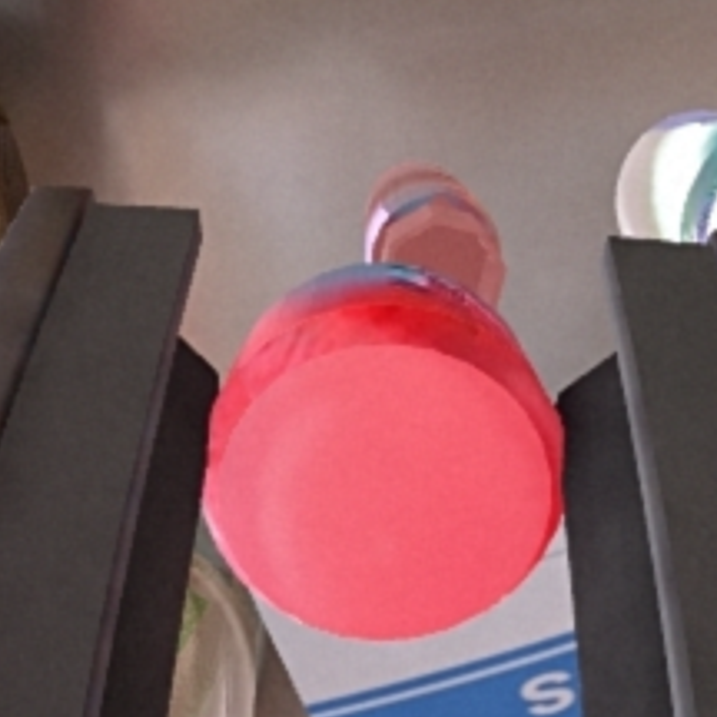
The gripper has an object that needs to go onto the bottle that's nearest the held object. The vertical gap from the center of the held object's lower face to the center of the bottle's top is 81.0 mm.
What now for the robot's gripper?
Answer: Shift the object 12.6 mm right and 4.9 mm down in the image. Then push it straight on.

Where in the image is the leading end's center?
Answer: [381, 411]

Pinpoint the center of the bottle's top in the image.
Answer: [443, 279]

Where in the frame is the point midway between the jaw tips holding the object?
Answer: [395, 326]

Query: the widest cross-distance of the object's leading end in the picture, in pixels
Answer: 305

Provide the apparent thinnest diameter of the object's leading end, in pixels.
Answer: 283

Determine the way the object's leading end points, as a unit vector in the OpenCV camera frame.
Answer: [-0.02, -0.24, 0.97]

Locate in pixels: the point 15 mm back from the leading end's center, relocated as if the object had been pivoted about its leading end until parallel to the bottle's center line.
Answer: [385, 478]

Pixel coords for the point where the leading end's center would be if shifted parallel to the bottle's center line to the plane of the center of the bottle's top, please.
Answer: [374, 253]
